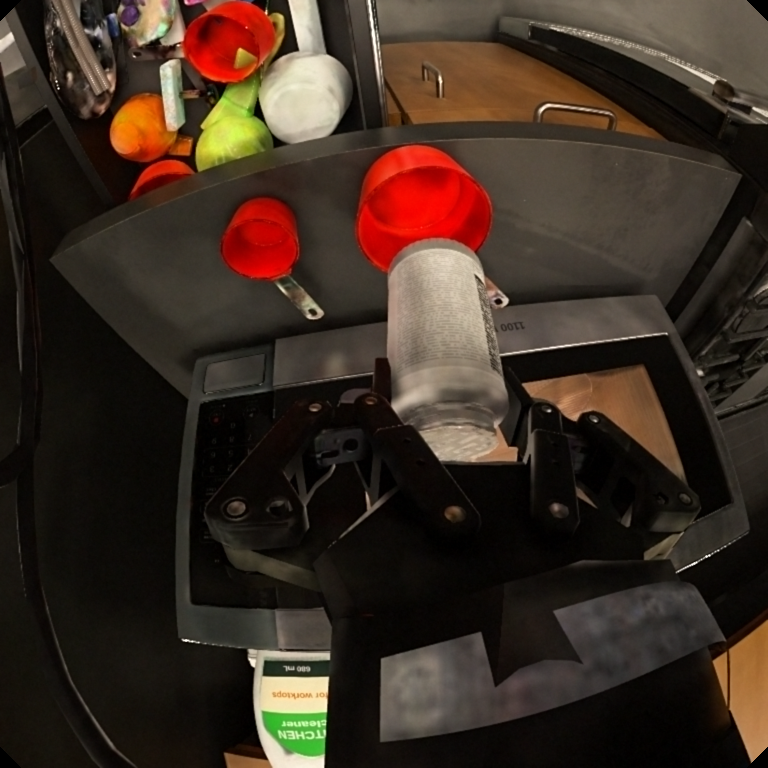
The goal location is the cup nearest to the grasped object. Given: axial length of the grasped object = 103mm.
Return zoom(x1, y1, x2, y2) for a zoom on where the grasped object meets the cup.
zoom(260, 80, 670, 490)
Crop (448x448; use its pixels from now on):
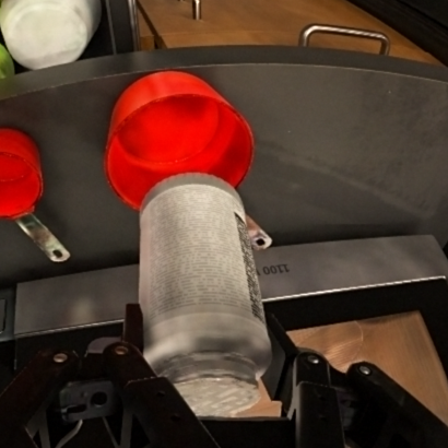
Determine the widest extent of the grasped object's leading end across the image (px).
98 px
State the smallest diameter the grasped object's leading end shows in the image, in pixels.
72 px
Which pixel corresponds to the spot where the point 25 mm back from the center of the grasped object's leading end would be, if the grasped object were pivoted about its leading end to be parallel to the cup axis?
(202, 245)
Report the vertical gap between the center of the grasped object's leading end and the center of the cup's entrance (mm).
48 mm
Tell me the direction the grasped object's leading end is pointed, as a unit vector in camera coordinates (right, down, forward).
[0.02, -0.86, 0.51]
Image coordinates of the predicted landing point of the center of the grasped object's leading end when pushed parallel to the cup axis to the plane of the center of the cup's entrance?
(174, 156)
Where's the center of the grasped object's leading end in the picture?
(191, 210)
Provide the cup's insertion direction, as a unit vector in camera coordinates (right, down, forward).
[-0.12, -0.87, 0.49]
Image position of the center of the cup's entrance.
(181, 161)
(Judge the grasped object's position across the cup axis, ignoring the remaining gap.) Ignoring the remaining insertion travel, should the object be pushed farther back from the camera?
Yes.
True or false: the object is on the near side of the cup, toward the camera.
True
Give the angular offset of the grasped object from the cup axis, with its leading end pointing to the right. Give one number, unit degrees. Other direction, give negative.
+7
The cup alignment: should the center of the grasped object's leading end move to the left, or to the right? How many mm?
right, 3 mm
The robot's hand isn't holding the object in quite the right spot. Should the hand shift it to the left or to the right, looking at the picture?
It should shift it to the right.
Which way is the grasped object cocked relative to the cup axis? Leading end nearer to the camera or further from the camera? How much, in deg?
further, 4 degrees
